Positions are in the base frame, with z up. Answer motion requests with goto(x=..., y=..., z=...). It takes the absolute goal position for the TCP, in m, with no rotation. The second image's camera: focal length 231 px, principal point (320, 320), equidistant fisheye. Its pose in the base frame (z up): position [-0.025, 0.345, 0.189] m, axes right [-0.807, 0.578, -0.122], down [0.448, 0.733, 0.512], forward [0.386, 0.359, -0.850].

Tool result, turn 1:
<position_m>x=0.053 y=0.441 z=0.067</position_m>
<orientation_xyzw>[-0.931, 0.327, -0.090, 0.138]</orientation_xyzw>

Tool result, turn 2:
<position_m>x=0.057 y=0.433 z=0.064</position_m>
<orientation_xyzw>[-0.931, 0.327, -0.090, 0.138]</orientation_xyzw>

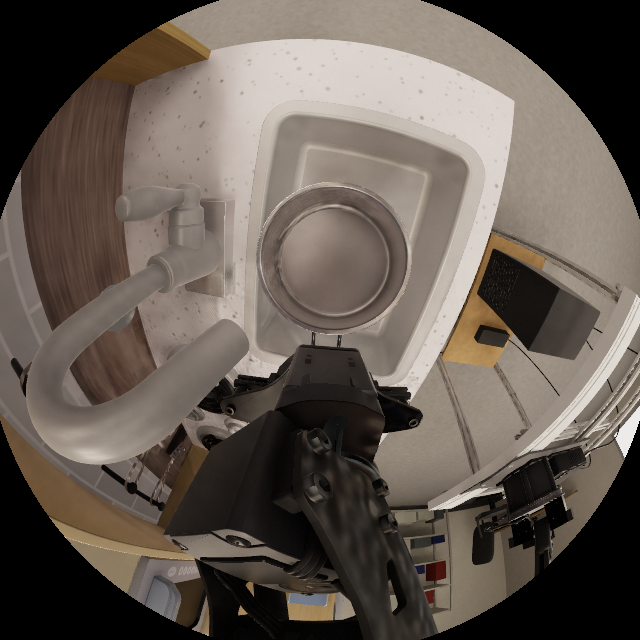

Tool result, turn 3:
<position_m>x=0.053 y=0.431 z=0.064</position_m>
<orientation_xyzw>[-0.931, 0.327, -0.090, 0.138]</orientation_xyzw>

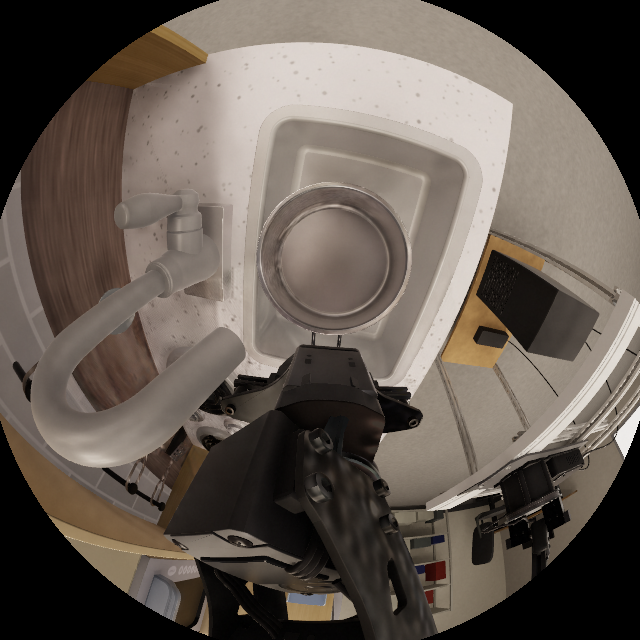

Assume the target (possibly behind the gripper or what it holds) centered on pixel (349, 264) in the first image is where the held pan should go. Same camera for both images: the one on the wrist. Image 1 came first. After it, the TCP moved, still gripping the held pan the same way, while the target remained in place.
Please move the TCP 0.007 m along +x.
goto(x=0.060, y=0.431, z=0.064)
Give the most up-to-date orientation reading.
[-0.931, 0.327, -0.090, 0.138]
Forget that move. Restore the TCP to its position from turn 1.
goto(x=0.053, y=0.441, z=0.067)
